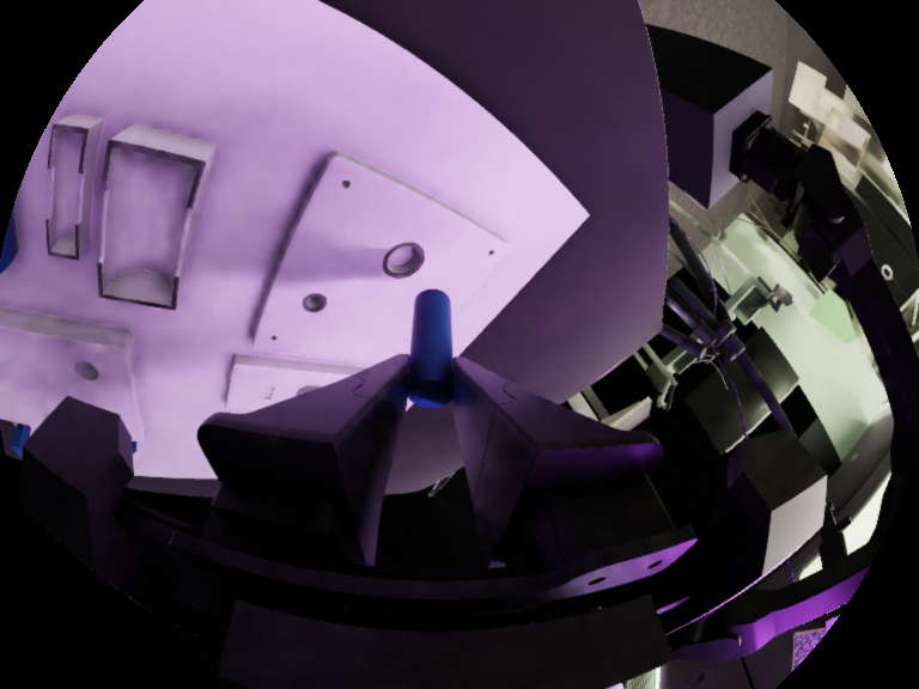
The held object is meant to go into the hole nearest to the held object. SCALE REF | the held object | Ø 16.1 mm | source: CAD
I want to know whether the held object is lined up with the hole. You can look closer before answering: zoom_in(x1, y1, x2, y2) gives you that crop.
zoom_in(330, 190, 560, 420)
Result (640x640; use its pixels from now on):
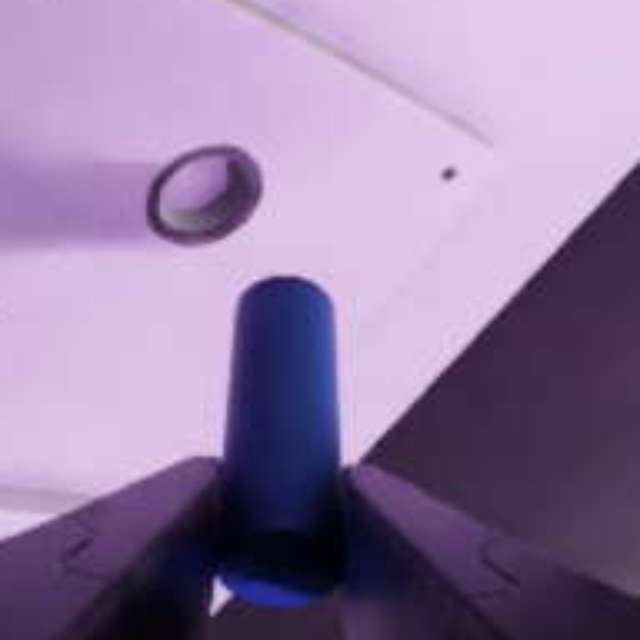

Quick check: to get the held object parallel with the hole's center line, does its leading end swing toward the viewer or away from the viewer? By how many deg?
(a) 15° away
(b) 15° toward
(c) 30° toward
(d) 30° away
b

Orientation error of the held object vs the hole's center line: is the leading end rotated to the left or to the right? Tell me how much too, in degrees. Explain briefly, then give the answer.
Leading end at (285, 314)
30 mm back along its center line: (281, 454)
If it were straight, that would be at (363, 459)
The difference has a component of 69.2 px to the left
At about 7.28 px/mm, that's 69.2 / 7.28 = 9.5 mm
Its back end leans asin(9.5 / 30) = 18° that way, so its leading end points to the right
=> right, 18°

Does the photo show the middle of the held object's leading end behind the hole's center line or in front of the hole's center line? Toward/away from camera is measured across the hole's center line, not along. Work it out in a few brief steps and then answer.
Leading end at (285, 314), hole at (205, 197)
Gap along the axis ≈ 29.4 mm
Pushed straight in, it lands at (226, 205)
Its miss has a component of 17.0 px away from the viewer
Scale that way ≈ 4.16 px/mm
Offset = 17.0 / 4.16 = 4.1 mm
=> behind

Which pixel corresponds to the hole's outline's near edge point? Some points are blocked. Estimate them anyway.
(187, 163)

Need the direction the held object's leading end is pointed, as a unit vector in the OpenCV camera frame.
[-0.04, -0.72, 0.69]

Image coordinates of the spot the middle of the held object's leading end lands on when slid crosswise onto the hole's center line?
(262, 307)
